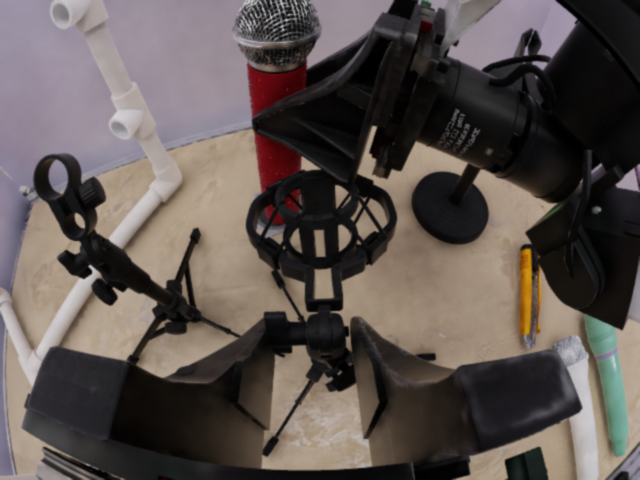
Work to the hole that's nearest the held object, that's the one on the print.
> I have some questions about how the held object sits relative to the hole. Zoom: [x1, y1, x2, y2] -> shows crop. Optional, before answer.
[210, 110, 340, 240]
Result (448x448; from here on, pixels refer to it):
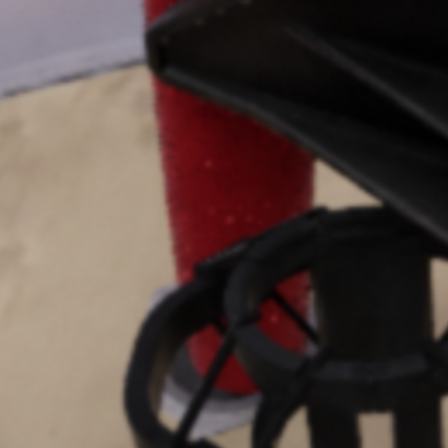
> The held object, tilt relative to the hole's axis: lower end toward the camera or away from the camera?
Away
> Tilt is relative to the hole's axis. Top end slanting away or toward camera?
toward
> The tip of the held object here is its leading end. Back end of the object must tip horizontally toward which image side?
Left
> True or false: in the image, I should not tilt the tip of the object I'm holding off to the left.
True
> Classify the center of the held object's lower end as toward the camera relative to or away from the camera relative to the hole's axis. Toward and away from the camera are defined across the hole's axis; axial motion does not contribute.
Toward
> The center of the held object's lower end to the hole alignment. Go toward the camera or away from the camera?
Away
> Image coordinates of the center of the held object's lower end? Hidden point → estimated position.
(247, 344)
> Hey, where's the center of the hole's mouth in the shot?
(227, 343)
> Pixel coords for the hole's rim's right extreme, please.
(293, 326)
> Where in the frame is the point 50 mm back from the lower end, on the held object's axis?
(242, 250)
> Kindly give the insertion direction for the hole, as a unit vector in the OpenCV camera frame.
[0.02, 0.46, 0.89]
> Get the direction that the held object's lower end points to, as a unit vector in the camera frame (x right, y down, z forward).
[-0.09, 0.44, 0.89]
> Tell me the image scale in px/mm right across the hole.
3.0
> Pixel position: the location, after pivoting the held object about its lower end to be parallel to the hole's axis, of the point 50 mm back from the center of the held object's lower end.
(224, 247)
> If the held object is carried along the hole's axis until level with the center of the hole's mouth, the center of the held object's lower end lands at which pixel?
(248, 349)
